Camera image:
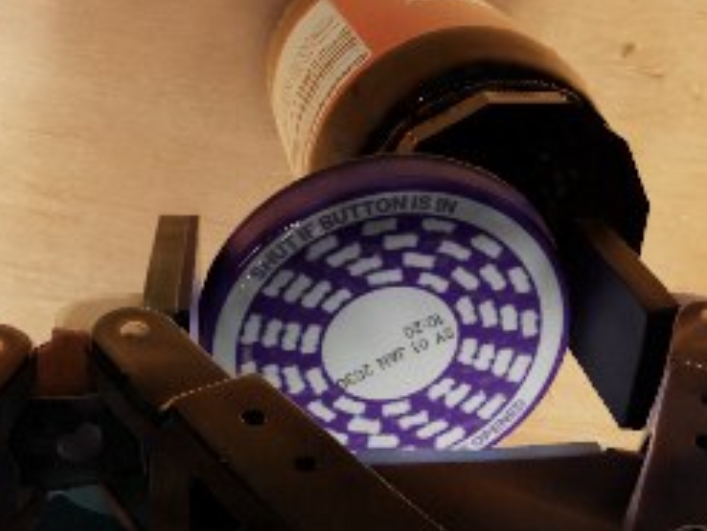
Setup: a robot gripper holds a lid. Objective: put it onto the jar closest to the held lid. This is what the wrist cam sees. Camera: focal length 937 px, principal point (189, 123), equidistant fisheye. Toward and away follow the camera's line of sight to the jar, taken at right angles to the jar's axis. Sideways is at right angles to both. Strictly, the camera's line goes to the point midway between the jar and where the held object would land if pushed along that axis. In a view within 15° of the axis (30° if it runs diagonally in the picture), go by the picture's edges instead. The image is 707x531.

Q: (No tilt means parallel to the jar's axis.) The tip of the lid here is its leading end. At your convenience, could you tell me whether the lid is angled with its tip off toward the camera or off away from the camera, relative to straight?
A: Toward

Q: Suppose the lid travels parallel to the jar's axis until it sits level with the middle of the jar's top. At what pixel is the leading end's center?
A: (370, 289)

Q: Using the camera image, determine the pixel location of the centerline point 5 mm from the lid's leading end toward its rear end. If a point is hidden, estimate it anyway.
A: (388, 338)

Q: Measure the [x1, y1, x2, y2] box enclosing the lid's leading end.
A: [197, 152, 562, 460]

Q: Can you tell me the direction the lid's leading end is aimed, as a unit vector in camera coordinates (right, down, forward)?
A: [0.02, -0.37, 0.93]

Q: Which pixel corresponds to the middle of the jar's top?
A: (511, 246)

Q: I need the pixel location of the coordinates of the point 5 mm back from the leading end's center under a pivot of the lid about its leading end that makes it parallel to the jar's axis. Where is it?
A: (390, 337)

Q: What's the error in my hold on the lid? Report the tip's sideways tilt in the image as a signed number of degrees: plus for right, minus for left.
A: 3°

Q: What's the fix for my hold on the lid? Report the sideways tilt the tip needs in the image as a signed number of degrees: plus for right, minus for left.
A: -3°

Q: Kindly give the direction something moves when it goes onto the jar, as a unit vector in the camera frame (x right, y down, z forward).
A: [-0.02, -0.32, 0.95]

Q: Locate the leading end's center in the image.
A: (384, 322)

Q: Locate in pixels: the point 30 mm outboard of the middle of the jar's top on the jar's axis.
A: (568, 325)
